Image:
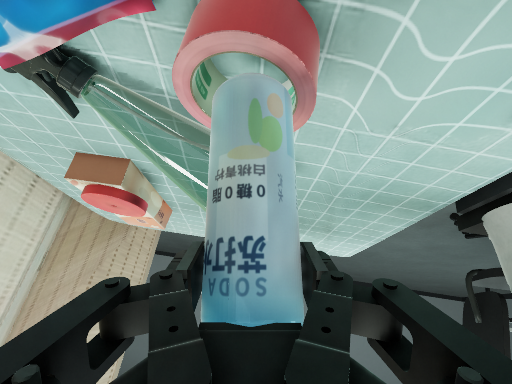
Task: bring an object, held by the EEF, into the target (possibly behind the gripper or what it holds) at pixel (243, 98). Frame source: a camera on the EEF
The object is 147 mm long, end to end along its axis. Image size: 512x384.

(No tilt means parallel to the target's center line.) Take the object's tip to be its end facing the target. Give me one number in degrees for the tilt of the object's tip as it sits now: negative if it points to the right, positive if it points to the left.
+10°
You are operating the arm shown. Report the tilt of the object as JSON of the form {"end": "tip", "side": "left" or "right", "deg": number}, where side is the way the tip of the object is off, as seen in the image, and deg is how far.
{"end": "tip", "side": "left", "deg": 10}
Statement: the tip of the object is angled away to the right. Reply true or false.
false
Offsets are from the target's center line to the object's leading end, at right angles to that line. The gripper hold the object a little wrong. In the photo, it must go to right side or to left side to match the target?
Left side
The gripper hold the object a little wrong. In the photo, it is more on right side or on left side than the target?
Right side
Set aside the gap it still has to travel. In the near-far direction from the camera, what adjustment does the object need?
Move it farther from the camera.
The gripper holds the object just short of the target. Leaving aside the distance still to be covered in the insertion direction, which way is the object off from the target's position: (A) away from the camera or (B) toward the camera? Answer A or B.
B
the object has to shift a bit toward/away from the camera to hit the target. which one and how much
away, 11.7 mm
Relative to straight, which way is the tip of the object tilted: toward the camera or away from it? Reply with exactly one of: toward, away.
toward
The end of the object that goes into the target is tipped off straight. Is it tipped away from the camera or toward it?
toward
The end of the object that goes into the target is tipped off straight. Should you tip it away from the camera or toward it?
away
